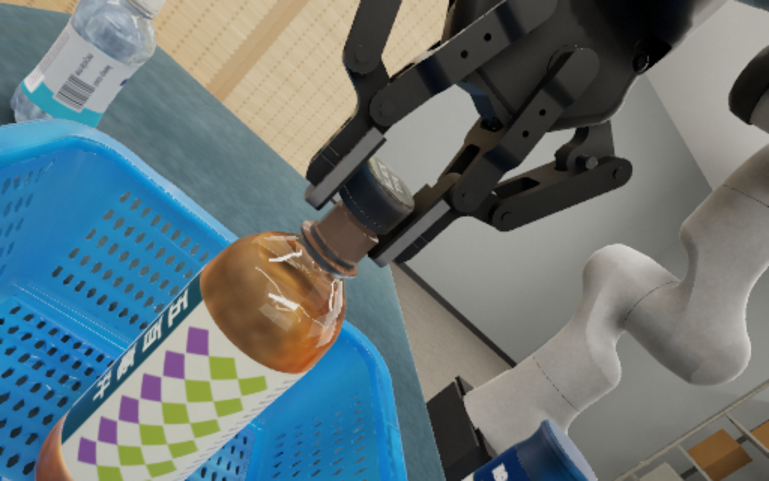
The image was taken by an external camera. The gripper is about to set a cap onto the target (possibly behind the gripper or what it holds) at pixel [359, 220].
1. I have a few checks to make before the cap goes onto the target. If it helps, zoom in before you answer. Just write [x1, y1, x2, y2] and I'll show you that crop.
[260, 130, 420, 290]
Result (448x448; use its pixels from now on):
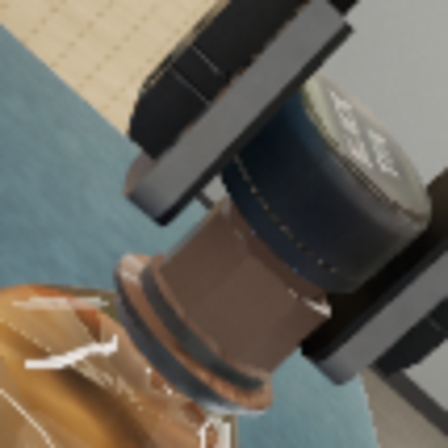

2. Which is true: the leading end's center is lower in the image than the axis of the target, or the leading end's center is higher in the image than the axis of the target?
higher

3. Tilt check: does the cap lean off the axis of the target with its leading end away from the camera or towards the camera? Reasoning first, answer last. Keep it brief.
If it were straight, the cap would be seen about 79° from end-on
It's seen about 69° from end-on
Its rear end leans 79 - 69 = 10° towards the camera, so its leading end points away from the camera
Answer: away

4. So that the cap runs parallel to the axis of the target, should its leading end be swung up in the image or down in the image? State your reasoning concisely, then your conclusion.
Leading end at (288, 213)
10 mm back along its center line: (336, 170)
If it were straight, that would be at (336, 166)
The difference has a component of 3.5 px down in the image
At about 6.91 px/mm, that's 3.5 / 6.91 = 0.5 mm
Its rear end leans asin(0.5 / 10) = 3° that way, so its leading end points up in the image
Answer: down
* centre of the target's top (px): (277, 254)
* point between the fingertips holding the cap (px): (263, 243)
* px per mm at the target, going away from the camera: 1.5
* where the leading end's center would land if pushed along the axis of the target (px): (260, 239)
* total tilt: 10°
